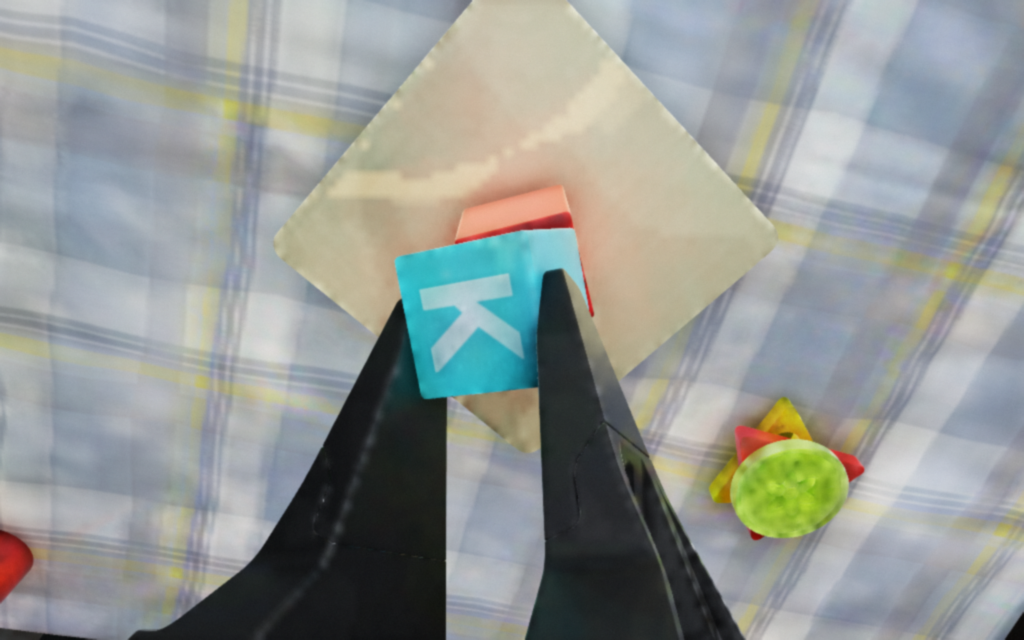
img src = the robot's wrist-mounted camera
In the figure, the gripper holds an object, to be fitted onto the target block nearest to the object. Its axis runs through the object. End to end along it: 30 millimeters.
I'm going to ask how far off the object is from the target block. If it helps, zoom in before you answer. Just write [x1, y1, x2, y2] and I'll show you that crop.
[360, 100, 680, 420]
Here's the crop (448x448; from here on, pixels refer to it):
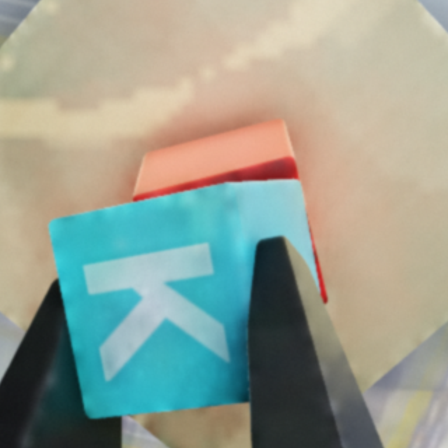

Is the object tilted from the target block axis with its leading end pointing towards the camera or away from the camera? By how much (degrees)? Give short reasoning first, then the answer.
Leading end at (235, 281)
30 mm back along its center line: (155, 307)
If it were straight, that would be at (238, 365)
The difference has a component of 51.4 px towards the camera
At about 6.6 px/mm, that's 51.4 / 6.6 = 7.8 mm
Its tail end leans asin(7.8 / 30) = 15° that way, so its leading end points away from the camera
Answer: away, 15°

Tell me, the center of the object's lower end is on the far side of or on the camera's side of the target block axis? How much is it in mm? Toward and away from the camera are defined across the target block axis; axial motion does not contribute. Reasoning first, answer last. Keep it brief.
Leading end at (235, 281), target block at (232, 253)
Gap along the axis ≈ 13.9 mm
Pushed straight on, it lands at (233, 251)
Its miss has a component of 1.6 px towards the camera
Scale that way ≈ 5.22 px/mm
Offset = 1.6 / 5.22 = 0.3 mm
Answer: camera's side, 0.3 mm

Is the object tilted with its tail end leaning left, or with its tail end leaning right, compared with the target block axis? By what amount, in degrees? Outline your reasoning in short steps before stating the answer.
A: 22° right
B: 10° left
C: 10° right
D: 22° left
Leading end at (235, 281)
30 mm back along its center line: (155, 307)
If it were straight, that would be at (238, 365)
The difference has a component of 80.9 px left
At about 7.32 px/mm, that's 80.9 / 7.32 = 11.1 mm
Its tail end leans asin(11.1 / 30) = 22° that way, so its leading end points right
Answer: D

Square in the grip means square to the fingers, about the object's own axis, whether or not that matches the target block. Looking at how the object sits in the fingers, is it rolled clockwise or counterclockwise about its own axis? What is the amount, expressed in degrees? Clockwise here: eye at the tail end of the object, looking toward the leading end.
clockwise, 1°

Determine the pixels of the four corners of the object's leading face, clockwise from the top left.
(142, 210), (301, 177), (333, 357), (174, 376)

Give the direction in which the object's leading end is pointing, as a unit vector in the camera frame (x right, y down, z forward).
[0.38, -0.14, 0.91]
